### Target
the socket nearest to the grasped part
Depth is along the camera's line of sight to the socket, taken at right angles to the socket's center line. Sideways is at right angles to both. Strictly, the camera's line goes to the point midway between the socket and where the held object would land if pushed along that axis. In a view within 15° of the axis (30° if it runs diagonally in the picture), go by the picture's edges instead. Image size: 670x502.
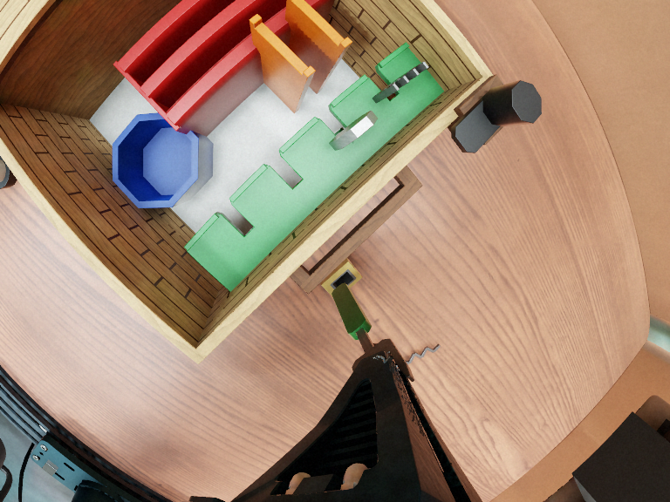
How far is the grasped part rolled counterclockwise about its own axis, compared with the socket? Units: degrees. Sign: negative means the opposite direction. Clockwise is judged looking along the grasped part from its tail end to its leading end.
-1.8
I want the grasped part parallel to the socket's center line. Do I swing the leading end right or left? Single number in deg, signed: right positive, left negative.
-0.7
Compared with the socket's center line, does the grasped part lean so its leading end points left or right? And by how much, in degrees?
Right, 0.7 degrees
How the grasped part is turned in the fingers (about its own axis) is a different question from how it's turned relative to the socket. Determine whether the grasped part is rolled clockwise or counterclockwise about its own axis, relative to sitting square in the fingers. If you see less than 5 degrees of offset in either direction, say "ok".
ok
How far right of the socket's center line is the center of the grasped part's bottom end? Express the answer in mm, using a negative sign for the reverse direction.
-5
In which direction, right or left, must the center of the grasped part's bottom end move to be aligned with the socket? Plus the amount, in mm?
Right, 5 mm
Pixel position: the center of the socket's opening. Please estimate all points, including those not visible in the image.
(343, 281)
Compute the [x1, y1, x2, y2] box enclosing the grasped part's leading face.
[331, 282, 348, 297]
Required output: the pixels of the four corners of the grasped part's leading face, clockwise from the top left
(331, 291), (343, 282), (348, 288), (337, 297)
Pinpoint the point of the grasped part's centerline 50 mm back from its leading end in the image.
(356, 322)
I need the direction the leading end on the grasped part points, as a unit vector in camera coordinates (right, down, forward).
[-0.16, -0.24, 0.96]
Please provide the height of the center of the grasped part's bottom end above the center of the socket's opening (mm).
15 mm
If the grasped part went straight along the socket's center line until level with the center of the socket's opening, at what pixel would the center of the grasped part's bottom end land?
(336, 282)
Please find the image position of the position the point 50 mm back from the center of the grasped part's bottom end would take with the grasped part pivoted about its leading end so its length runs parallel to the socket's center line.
(357, 322)
